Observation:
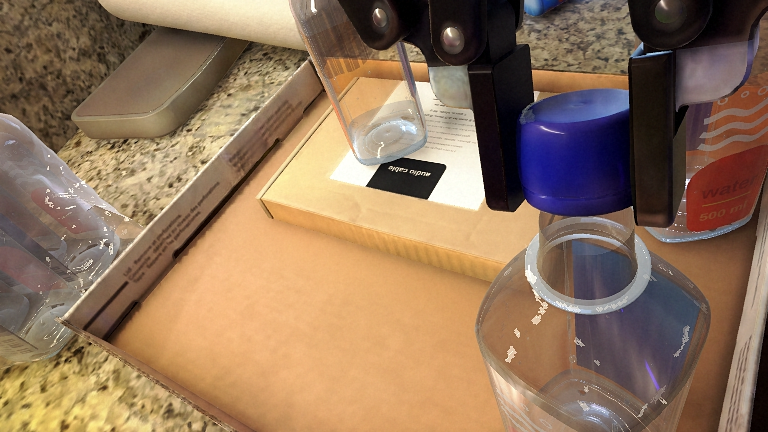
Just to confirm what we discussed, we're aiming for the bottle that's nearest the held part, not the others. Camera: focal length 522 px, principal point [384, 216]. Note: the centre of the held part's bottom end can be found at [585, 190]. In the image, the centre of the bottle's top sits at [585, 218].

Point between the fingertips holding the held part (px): [580, 204]
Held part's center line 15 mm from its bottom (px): [580, 132]
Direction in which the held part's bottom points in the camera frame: [0.23, 0.88, 0.41]
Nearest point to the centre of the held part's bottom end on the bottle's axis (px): [584, 195]
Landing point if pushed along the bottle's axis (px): [585, 213]
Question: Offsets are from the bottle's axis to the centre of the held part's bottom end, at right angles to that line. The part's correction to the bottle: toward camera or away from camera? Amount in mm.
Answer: Toward camera, 1.8 mm.
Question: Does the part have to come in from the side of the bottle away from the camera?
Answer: Yes
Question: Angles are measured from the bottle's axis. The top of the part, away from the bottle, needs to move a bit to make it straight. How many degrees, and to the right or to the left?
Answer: 3° to the right
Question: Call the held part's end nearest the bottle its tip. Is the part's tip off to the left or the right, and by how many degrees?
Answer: The right, 3°
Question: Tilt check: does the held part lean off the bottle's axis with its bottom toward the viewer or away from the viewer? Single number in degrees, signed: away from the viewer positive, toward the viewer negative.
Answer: -22
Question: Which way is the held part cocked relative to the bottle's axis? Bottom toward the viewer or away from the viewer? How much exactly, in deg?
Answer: 22 degrees toward
